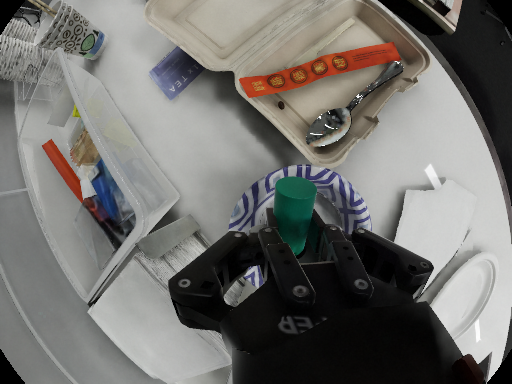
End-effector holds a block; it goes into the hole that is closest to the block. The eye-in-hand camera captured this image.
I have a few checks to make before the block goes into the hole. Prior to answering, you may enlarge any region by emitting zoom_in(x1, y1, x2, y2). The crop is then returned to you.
zoom_in(220, 150, 360, 290)
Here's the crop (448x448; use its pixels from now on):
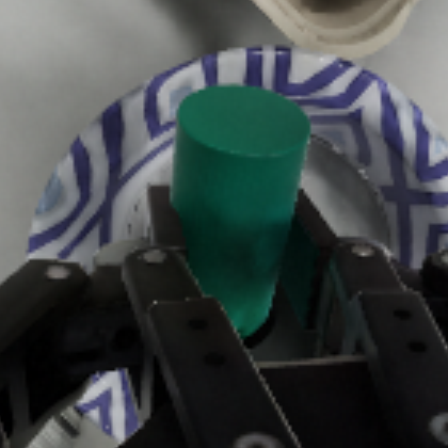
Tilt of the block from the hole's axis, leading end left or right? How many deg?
15° left
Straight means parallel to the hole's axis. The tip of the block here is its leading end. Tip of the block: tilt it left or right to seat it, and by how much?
Right by 15°
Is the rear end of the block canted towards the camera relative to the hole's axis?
Yes
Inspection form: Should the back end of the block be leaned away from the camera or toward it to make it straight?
The back end should be leaned 10° away from the camera.
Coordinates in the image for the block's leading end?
(215, 300)
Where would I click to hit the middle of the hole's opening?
(218, 319)
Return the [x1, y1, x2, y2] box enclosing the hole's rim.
[161, 283, 277, 360]
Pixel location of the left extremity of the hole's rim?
(161, 330)
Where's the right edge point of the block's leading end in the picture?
(268, 298)
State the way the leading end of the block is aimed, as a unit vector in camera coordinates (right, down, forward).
[-0.03, 0.84, 0.55]
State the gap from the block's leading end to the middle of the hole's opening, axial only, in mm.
7.2
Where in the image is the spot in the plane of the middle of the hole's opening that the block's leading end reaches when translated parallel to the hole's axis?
(218, 320)
